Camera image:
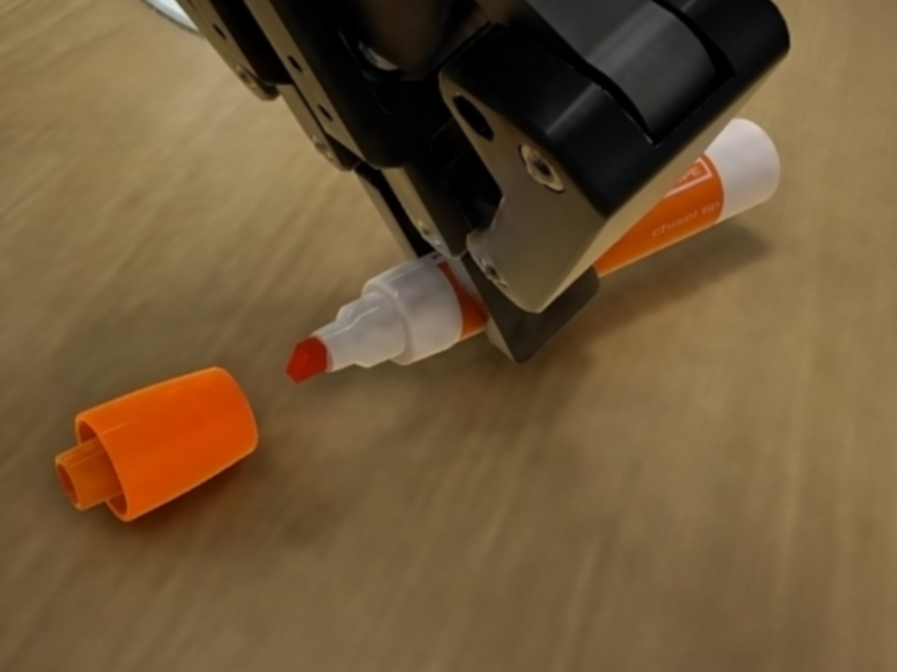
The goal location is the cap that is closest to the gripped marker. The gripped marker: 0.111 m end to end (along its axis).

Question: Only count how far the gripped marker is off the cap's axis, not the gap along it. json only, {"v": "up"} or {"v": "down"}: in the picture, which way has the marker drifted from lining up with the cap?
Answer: {"v": "up"}
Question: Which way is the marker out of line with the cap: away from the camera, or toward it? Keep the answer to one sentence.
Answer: It is out of line toward the camera.
